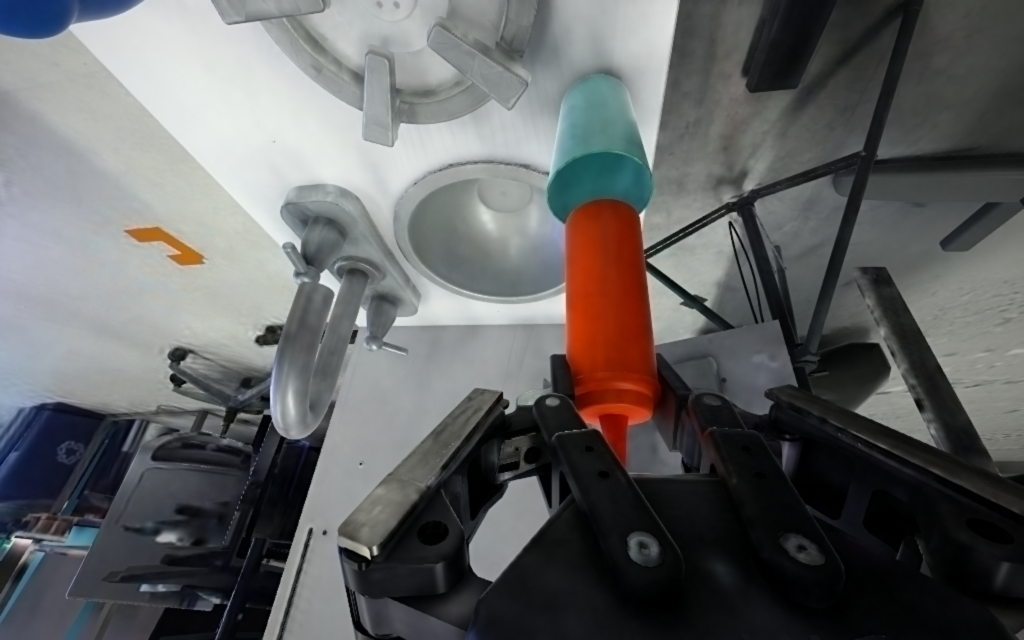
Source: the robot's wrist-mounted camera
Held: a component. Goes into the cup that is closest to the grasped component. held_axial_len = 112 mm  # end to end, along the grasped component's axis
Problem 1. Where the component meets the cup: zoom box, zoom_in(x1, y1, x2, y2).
zoom_in(330, 50, 800, 520)
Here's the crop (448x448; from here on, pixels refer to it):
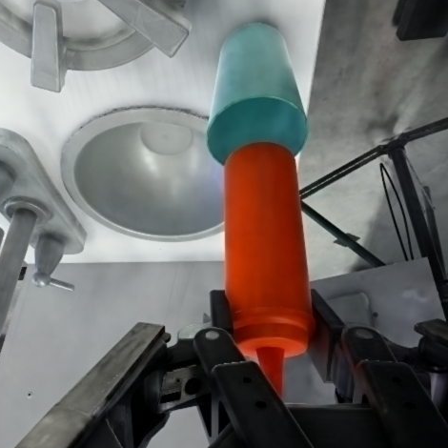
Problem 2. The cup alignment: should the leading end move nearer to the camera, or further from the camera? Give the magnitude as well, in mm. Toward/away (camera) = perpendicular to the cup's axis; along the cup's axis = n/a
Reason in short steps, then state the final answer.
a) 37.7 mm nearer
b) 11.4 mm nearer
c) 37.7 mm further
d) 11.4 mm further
Leading end at (259, 166), cup at (256, 138)
Gap along the axis ≈ 7.7 mm
Pushed straight in, it lands at (258, 155)
Its miss has a component of 17.0 px further from the camera
Scale that way ≈ 1.49 px/mm
Offset = 17.0 / 1.49 = 11.4 mm
=> b
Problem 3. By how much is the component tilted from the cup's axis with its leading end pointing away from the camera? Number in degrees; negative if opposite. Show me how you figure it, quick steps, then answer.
If it were straight, the component would be seen about 47° from end-on
It's seen about 47° from end-on
Its back end leans 47 - 47 = 0°
=> 0
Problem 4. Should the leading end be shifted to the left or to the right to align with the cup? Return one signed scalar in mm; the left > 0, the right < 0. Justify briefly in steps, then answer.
Leading end at (259, 166), cup at (256, 138)
Gap along the axis ≈ 7.7 mm
Pushed straight in, it lands at (258, 155)
Its miss has a component of 1.8 px to the right
Scale that way ≈ 2.06 px/mm
Offset = 1.8 / 2.06 = 0.9 mm
=> +0.9
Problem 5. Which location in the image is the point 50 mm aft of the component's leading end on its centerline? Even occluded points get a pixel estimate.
(264, 252)
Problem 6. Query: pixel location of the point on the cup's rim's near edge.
(254, 98)
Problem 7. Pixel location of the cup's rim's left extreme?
(208, 143)
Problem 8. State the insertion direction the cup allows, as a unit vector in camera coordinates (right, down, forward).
[0.08, -0.86, 0.50]
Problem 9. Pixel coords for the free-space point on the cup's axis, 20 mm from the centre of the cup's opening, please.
(257, 169)
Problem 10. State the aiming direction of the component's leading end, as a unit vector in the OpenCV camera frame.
[0.06, -0.87, 0.49]
